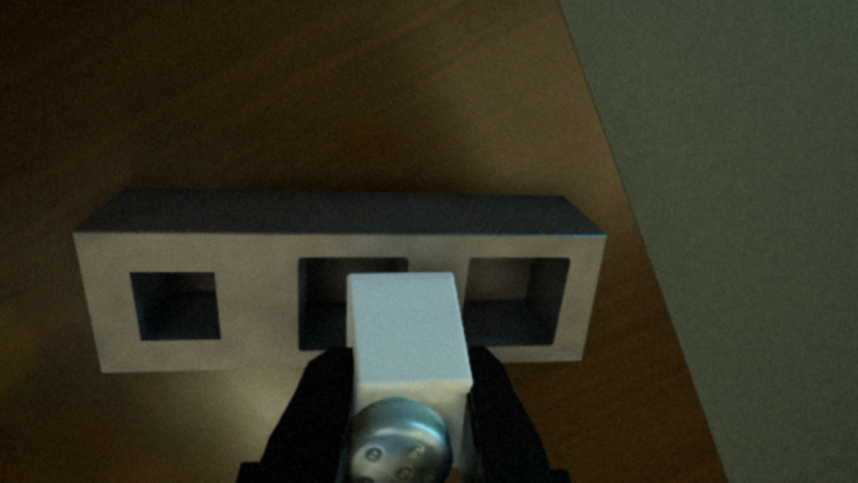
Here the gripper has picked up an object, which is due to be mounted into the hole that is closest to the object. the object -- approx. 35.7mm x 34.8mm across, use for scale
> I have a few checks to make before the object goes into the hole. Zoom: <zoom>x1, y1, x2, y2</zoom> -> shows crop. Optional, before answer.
<zoom>220, 103, 600, 483</zoom>
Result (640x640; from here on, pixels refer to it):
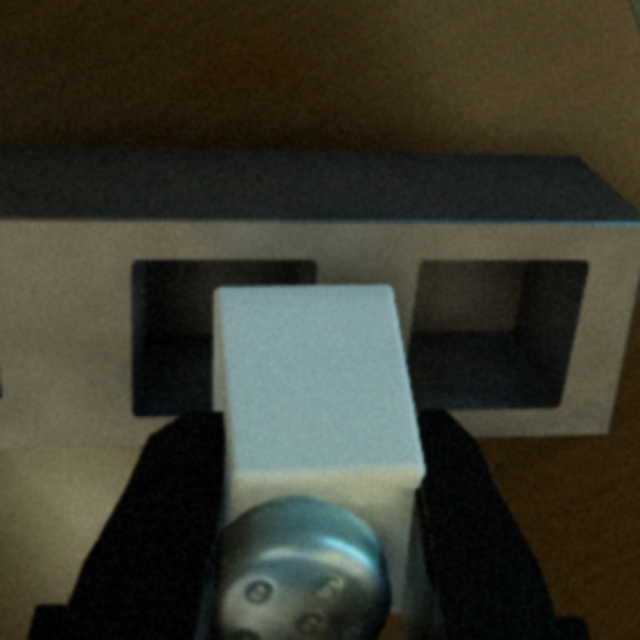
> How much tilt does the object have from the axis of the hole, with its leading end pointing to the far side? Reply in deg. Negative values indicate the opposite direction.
0.0
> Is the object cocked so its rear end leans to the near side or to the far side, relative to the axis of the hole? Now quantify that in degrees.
0.0°
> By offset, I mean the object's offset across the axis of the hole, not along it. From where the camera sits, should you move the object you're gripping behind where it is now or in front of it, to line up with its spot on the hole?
In front
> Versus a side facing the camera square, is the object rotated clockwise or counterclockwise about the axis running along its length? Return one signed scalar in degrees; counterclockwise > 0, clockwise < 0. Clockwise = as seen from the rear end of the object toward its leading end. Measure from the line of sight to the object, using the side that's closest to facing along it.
-5.7
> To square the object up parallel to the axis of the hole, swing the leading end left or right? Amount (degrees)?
Left, 1.4°
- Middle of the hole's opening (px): (222, 340)
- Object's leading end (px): (300, 360)
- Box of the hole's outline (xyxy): [126, 259, 316, 417]
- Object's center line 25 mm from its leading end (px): (307, 434)
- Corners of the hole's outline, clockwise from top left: (126, 259), (316, 259), (308, 413), (132, 417)
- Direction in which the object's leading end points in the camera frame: [-0.10, -0.40, 0.91]
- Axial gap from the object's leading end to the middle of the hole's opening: 1.0 mm
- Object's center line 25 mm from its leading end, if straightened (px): (310, 433)
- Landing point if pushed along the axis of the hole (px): (299, 357)
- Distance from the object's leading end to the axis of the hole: 16.2 mm
